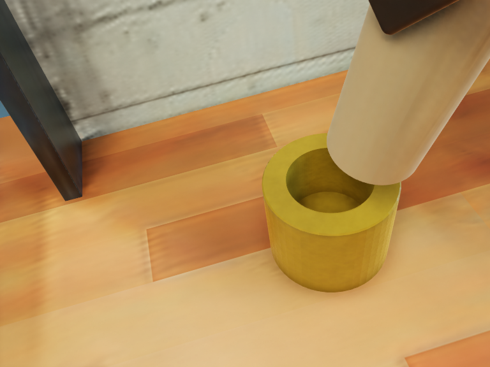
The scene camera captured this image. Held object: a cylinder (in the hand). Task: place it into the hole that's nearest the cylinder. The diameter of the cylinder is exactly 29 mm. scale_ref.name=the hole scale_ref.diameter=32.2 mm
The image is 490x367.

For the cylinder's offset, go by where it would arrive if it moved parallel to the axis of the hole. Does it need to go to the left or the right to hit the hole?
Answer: left
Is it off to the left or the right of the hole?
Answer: right
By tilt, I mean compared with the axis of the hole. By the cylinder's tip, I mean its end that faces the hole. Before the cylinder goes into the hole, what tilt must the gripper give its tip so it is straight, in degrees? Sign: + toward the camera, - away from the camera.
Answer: +6°
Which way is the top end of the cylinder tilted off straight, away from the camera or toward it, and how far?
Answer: Toward the camera, 6 degrees
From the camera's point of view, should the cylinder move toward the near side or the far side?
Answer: Toward the far side.
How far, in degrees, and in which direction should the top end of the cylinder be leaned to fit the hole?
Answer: 11° to the left
